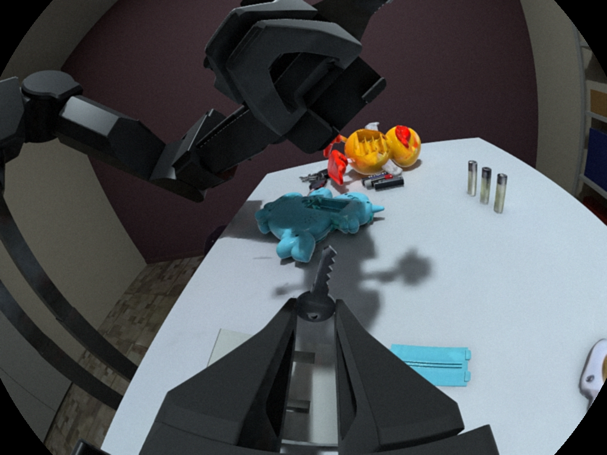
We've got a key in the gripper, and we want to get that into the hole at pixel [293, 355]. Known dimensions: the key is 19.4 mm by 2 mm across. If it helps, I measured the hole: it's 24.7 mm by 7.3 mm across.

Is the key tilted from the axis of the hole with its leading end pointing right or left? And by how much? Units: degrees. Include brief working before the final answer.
Leading end at [311, 320]
30 mm back along its center line: [324, 271]
If it were straight, that would be at [316, 281]
The difference has a component of 7.6 px right
At about 2.41 px/mm, that's 7.6 / 2.41 = 3.2 mm
Its tail end leans asin(3.2 / 30) = 6° that way, so its leading end points left
Answer: 6° left
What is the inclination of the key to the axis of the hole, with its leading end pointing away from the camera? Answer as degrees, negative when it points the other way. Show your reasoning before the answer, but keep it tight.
Leading end at [311, 320]
30 mm back along its center line: [324, 271]
If it were straight, that would be at [316, 281]
The difference has a component of 12.6 px farther from the camera
At about 1.77 px/mm, that's 12.6 / 1.77 = 7.1 mm
Its tail end leans asin(7.1 / 30) = 14° that way, so its leading end points closer to the camera
Answer: -14
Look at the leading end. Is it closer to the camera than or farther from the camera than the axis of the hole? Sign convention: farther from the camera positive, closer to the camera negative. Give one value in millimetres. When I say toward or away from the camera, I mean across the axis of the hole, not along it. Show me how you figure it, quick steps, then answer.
Leading end at [311, 320], hole at [293, 355]
Gap along the axis ≈ 29.1 mm
Pushed straight in, it lands at [308, 345]
Its miss has a component of 11.9 px farther from the camera
Scale that way ≈ 1.49 px/mm
Offset = 11.9 / 1.49 = 8.0 mm
Answer: 8.0
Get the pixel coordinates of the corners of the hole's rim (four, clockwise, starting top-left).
[273, 347], [315, 352], [314, 363], [271, 358]
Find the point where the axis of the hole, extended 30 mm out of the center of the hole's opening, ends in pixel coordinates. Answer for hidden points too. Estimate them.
[293, 332]
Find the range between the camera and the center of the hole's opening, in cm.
14.1 cm
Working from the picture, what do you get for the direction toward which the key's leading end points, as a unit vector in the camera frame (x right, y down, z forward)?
[-0.16, 0.91, 0.37]
